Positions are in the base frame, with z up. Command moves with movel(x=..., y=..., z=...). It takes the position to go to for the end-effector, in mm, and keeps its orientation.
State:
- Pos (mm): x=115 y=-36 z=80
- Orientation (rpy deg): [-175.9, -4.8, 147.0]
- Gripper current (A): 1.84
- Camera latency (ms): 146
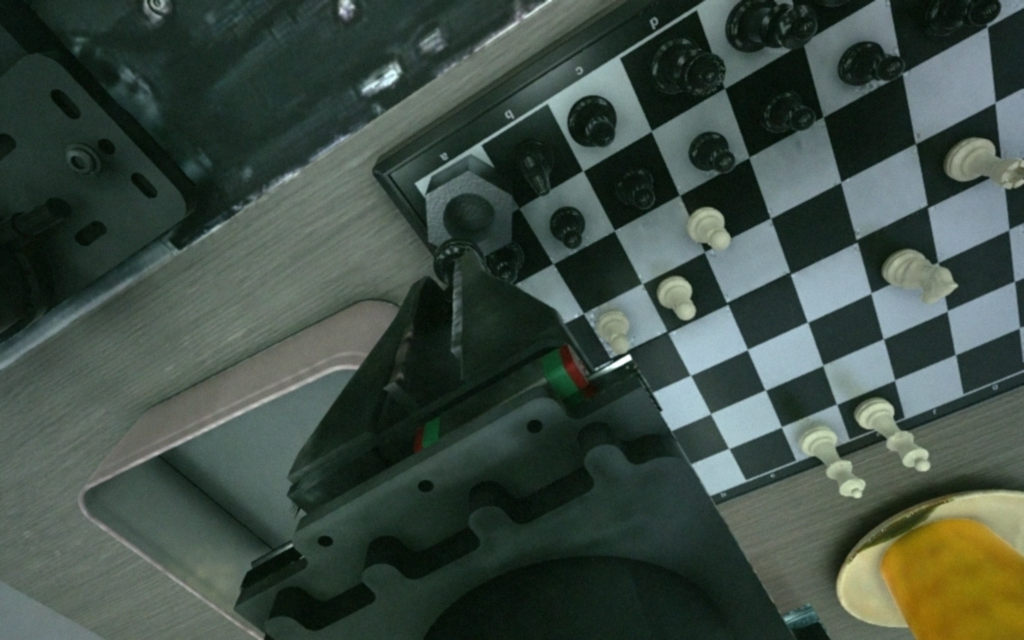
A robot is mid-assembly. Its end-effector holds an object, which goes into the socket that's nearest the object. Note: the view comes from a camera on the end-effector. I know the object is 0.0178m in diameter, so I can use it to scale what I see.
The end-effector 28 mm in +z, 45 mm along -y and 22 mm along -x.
movel(x=93, y=-81, z=108)
